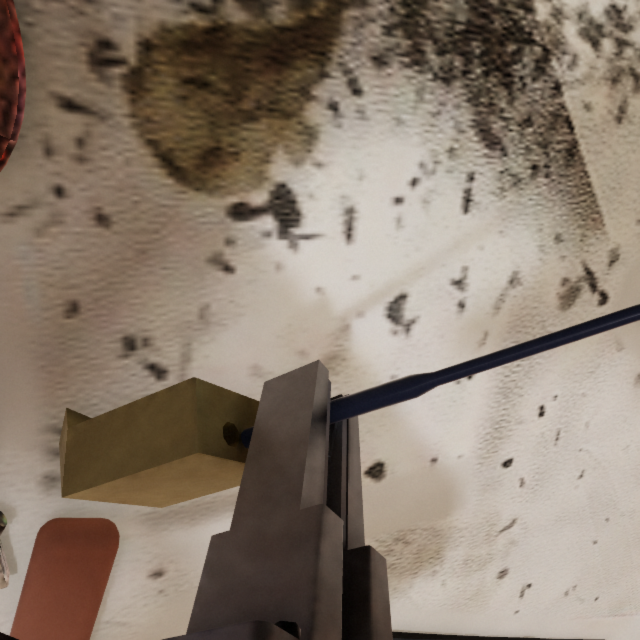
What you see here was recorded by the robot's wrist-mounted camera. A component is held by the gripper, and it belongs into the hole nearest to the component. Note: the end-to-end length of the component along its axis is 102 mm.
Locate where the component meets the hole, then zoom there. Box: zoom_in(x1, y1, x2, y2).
zoom_in(210, 400, 310, 500)
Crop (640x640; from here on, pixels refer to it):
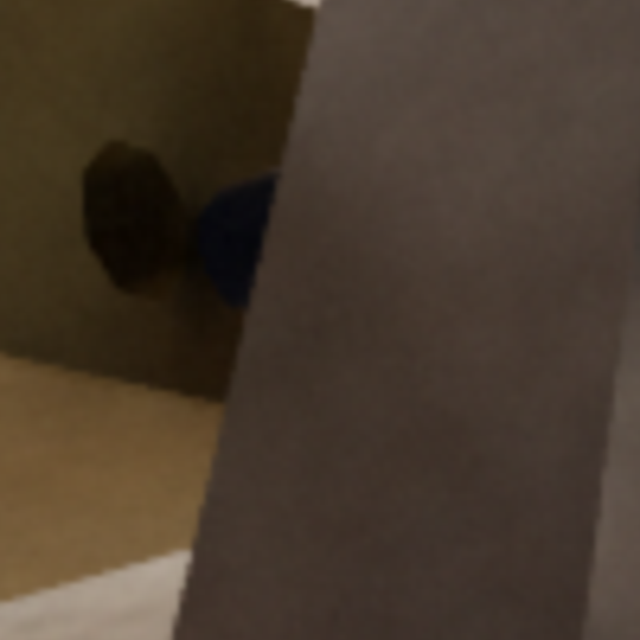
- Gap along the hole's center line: 0.7 mm
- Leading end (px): x=238, y=250
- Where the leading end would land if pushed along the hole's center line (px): x=224, y=255
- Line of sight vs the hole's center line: 53°
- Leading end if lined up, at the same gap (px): x=149, y=215
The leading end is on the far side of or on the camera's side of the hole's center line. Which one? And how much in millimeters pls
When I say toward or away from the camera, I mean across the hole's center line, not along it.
4.9 mm to the far side
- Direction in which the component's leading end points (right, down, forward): [-0.84, 0.34, 0.42]
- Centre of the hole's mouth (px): x=135, y=219
